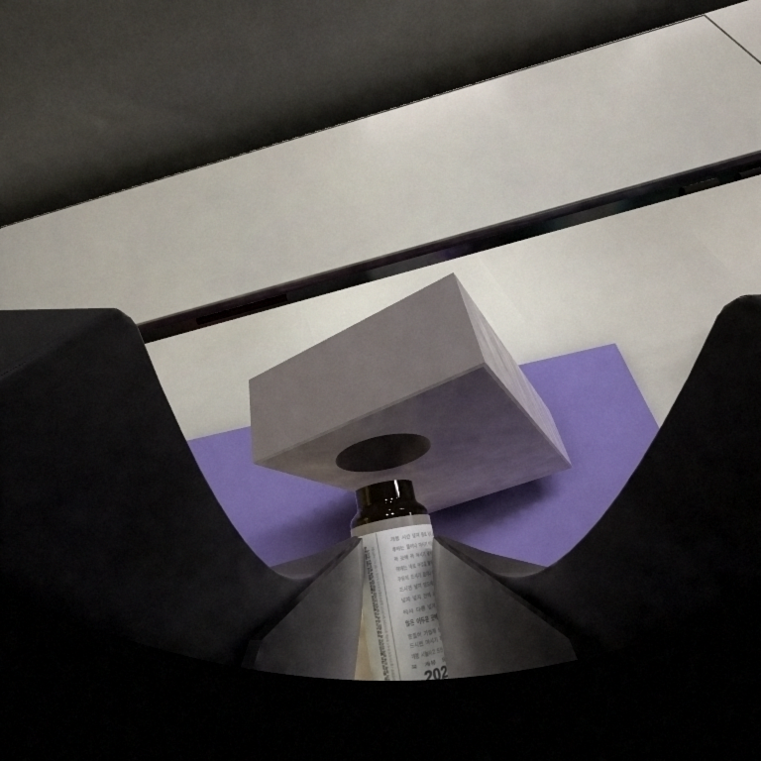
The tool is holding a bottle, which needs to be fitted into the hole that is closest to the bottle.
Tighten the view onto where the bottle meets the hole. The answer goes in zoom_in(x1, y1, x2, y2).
zoom_in(140, 331, 570, 761)
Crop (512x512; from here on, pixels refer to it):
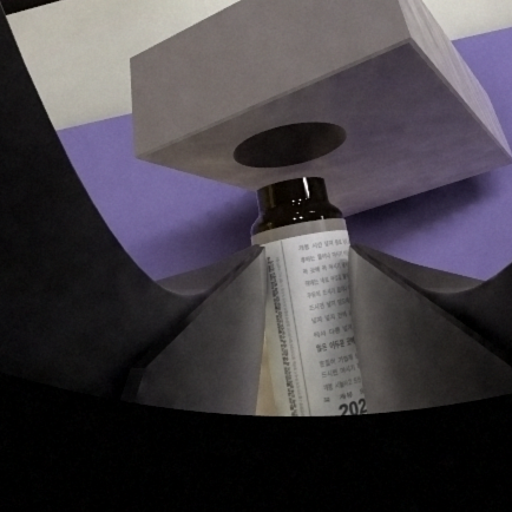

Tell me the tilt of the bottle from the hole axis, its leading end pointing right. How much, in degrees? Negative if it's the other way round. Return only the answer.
1

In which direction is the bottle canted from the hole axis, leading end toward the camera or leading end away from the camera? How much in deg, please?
6 degrees toward

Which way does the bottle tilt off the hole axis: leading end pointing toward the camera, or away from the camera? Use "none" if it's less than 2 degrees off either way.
Toward

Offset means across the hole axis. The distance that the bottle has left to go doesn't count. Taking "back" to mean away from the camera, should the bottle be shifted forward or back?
forward

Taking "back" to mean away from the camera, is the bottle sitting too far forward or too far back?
too far back
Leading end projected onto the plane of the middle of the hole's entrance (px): [285, 162]
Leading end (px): [290, 186]
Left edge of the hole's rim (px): [233, 158]
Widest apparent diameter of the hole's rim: 115 px
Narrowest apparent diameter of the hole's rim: 40 px
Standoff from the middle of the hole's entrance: 6.5 mm
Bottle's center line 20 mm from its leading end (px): [304, 266]
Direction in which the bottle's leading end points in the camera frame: [-0.18, -0.90, 0.40]
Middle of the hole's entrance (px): [290, 146]
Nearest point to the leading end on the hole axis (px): [295, 171]
